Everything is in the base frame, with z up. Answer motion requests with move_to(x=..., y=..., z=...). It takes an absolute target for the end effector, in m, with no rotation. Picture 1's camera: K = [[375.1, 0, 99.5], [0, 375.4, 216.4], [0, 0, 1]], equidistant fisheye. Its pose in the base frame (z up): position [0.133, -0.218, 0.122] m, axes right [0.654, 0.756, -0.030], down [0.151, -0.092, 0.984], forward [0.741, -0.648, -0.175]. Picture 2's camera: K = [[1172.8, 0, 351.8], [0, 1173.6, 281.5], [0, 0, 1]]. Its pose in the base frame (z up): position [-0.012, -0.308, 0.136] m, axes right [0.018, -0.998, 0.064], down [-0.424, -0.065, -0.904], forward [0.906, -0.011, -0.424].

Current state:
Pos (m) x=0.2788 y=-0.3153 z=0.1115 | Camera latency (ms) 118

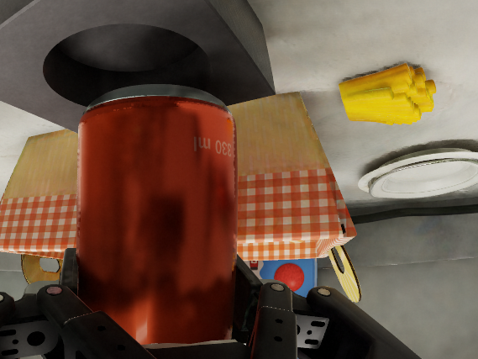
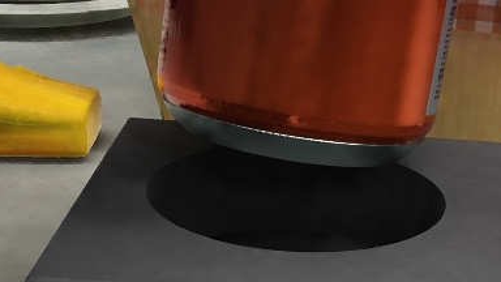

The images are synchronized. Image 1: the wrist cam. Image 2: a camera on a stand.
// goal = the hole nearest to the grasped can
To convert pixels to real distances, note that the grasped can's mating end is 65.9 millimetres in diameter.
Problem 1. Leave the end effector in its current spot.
move_to(x=0.2788, y=-0.3153, z=0.1115)
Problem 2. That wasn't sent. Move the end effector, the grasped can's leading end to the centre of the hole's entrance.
move_to(x=0.2617, y=-0.3182, z=0.1050)
